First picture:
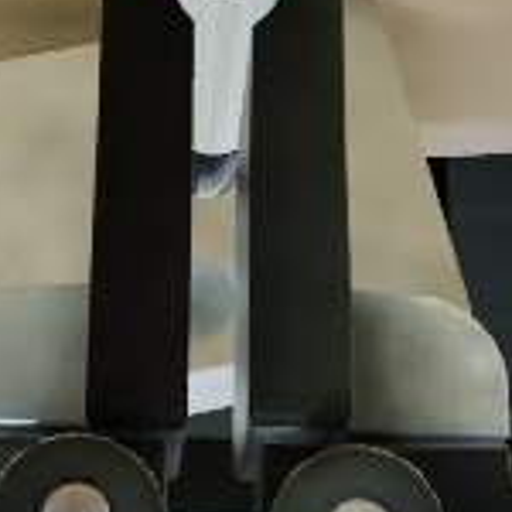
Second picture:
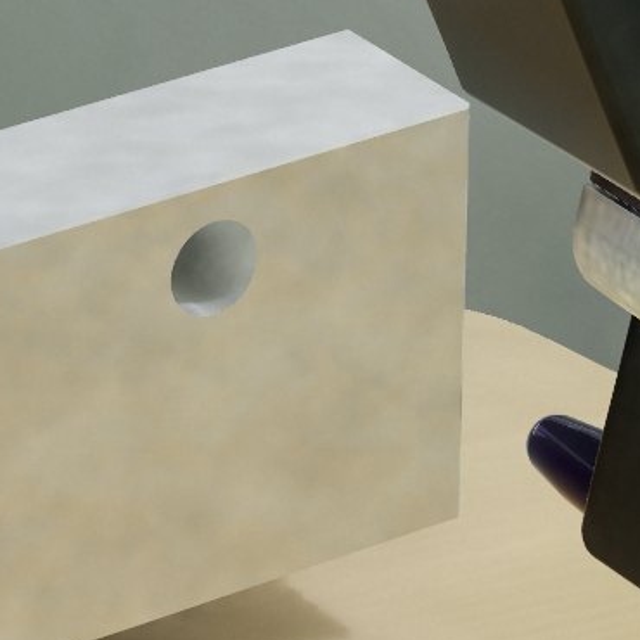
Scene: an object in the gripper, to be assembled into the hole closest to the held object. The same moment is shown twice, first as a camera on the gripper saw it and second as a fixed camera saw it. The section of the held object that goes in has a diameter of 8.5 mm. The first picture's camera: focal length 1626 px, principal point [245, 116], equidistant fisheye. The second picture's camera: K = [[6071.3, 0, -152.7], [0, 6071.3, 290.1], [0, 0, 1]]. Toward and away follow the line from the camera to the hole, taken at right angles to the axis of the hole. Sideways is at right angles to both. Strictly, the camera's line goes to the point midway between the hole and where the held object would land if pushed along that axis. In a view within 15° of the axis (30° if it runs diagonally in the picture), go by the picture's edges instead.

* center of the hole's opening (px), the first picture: [194, 298]
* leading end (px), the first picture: [206, 176]
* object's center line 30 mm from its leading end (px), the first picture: [222, 35]
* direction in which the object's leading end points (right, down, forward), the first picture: [-0.07, 0.42, 0.91]
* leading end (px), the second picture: [543, 435]
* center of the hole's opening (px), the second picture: [214, 268]
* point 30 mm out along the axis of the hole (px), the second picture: [385, 385]
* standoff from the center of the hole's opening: 53.5 mm
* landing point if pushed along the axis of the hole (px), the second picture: [225, 223]
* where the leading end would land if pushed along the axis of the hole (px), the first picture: [192, 334]

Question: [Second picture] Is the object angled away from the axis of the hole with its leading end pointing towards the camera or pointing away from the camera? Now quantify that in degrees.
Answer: away, 1°

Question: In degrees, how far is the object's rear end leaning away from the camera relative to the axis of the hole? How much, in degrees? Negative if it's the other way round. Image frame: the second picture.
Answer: -1

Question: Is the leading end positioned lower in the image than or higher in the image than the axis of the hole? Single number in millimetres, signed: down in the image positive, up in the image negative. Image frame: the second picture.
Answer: -4.4

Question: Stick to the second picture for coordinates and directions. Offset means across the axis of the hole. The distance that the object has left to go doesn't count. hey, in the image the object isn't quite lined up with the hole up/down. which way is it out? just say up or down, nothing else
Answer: up
